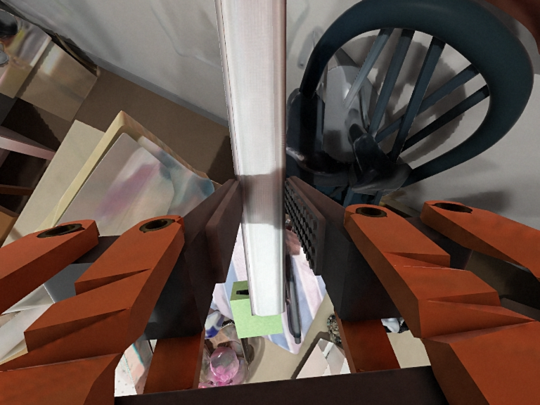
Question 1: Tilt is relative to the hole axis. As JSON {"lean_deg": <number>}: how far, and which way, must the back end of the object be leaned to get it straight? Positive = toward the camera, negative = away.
{"lean_deg": -4}
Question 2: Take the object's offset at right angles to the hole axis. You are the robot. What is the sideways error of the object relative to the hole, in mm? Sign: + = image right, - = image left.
+10.4 mm
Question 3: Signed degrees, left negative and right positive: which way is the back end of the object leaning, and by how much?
+3°
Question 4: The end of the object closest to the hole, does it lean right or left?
It leans left.
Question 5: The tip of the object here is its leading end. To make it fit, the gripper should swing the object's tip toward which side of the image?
Right
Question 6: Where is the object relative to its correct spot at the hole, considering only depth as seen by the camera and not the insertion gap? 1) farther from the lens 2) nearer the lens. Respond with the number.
2
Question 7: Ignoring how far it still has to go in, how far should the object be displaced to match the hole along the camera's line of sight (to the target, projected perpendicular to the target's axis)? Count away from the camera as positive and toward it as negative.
+30.9 mm
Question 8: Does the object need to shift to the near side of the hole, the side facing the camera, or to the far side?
far
